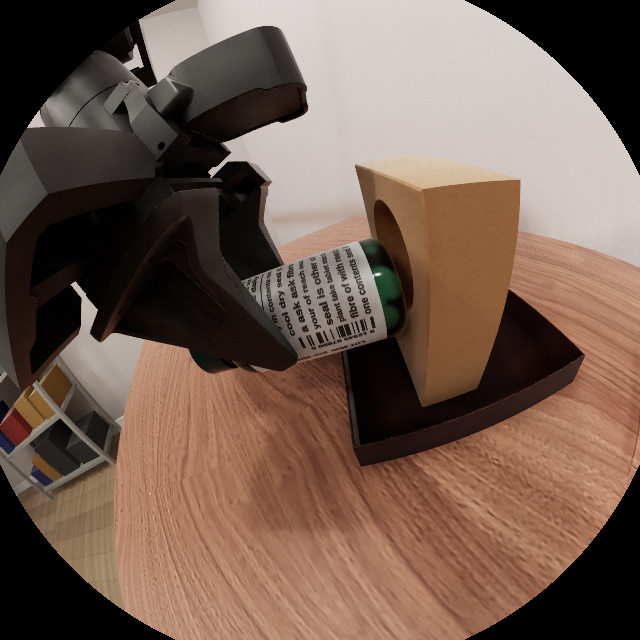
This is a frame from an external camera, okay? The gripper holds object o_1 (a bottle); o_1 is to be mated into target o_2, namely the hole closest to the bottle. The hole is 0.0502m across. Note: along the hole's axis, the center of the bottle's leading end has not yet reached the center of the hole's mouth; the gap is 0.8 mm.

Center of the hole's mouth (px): x=391, y=255
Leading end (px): x=392, y=283
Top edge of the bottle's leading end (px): x=378, y=239
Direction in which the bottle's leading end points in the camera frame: [0.95, -0.28, -0.15]
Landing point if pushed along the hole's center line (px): x=393, y=283
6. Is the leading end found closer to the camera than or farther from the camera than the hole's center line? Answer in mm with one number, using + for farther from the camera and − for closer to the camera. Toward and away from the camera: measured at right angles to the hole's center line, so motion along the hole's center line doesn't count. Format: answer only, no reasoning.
12.3
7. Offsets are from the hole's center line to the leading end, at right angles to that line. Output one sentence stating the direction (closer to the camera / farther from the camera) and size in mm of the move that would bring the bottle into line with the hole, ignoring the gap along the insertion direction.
Move it 12.3 mm closer to the camera.
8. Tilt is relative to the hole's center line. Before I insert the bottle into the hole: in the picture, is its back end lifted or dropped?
Dropped
